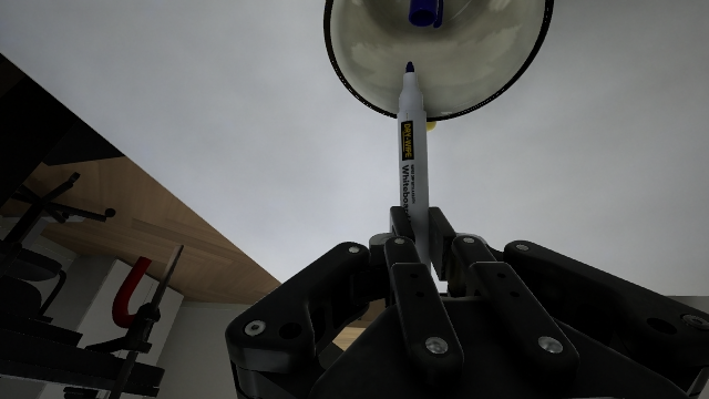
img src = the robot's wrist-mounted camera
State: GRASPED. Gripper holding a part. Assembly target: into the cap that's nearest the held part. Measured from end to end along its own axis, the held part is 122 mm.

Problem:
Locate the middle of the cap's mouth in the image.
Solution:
(422, 18)

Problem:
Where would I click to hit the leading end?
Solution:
(409, 61)

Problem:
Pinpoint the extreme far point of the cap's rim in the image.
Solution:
(421, 25)

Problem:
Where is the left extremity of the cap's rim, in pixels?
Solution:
(410, 18)

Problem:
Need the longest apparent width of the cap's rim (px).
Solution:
24 px

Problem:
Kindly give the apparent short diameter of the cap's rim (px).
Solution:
16 px

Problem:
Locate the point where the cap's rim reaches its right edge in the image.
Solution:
(434, 18)

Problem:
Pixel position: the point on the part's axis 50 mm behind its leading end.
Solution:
(412, 154)

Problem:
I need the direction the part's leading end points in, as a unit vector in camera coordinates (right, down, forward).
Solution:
[-0.02, -1.00, 0.06]

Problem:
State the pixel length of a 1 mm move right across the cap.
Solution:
1.8

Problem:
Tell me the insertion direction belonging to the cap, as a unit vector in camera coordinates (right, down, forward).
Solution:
[0.10, -0.99, 0.09]

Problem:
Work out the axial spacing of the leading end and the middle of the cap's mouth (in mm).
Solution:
26.9 mm

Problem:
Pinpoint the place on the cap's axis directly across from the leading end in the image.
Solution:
(418, 64)

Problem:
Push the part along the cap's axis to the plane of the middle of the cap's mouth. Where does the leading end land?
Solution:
(414, 14)

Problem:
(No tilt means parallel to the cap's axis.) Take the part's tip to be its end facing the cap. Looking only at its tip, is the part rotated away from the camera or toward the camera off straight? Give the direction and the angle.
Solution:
Toward the camera, 3°

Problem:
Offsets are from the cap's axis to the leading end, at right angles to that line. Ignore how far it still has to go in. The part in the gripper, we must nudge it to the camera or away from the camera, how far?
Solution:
Away from the camera, 3.2 mm.

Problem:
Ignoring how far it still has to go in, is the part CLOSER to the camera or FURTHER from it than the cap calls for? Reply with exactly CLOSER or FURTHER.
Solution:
CLOSER

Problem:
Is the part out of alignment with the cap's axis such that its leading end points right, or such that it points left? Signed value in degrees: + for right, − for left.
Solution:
-7

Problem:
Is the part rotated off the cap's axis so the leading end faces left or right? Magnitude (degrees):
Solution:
left, 7°
